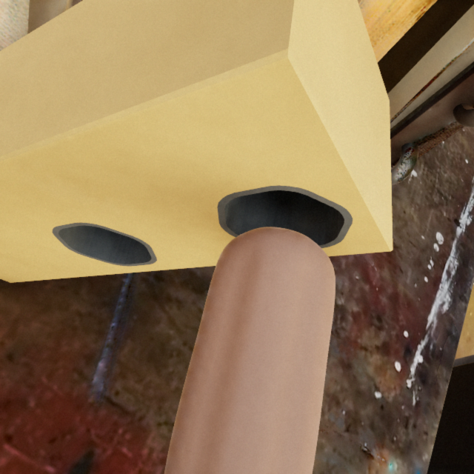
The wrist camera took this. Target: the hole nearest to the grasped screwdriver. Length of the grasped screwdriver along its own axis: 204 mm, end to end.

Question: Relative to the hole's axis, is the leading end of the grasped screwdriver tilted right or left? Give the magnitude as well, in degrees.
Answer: right, 4 degrees
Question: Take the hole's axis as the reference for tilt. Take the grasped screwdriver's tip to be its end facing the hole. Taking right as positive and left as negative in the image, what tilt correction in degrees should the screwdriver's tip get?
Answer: -4°
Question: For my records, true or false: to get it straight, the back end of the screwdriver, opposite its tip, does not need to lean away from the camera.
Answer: True
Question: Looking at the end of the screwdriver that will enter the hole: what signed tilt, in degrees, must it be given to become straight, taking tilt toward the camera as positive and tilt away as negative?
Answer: -2°
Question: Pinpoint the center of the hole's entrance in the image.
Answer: (282, 223)
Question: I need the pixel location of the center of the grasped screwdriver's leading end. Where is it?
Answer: (281, 242)
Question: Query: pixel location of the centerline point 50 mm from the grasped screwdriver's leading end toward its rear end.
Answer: (243, 448)
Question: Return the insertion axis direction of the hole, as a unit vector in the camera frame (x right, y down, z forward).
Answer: [0.14, -0.90, 0.42]
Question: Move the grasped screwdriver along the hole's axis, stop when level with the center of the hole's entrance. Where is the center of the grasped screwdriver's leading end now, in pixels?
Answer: (283, 223)
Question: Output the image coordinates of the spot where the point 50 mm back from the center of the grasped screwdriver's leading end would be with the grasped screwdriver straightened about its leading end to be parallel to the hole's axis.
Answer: (258, 452)
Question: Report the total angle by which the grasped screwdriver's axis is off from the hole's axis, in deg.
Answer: 5 degrees
